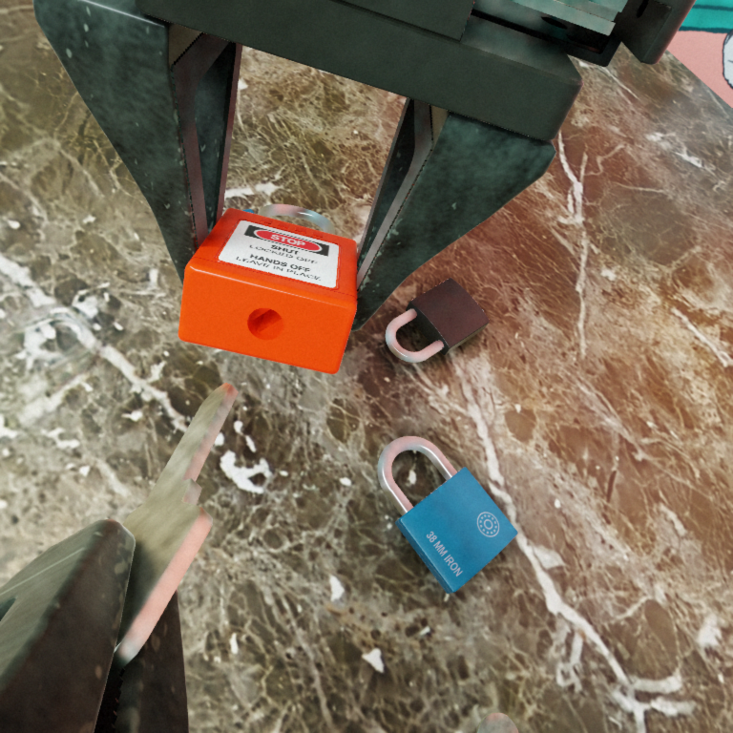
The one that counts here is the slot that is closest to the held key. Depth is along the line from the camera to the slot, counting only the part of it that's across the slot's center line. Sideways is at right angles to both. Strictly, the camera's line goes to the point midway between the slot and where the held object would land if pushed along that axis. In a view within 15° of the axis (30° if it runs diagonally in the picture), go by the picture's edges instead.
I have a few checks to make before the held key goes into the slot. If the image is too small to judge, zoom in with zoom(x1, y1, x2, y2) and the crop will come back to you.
zoom(60, 220, 370, 530)
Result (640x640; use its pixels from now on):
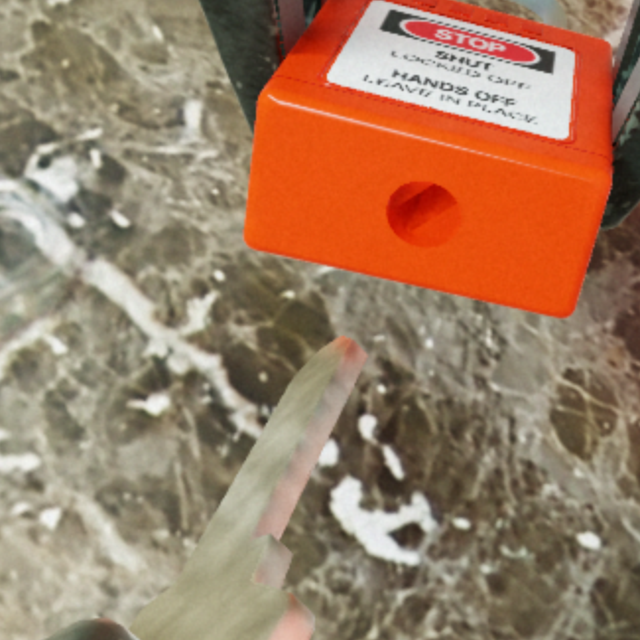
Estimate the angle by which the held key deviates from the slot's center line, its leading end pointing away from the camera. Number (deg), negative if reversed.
1
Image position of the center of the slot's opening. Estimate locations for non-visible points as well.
(424, 214)
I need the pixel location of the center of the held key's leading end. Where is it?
(339, 349)
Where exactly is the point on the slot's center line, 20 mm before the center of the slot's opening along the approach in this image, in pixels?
(395, 310)
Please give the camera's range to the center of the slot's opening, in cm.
12.9 cm
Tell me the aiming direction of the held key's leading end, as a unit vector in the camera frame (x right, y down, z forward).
[0.05, -0.48, 0.87]
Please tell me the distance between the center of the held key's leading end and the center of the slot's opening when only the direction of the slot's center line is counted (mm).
28.3 mm
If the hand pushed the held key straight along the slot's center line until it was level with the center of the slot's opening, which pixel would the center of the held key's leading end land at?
(391, 206)
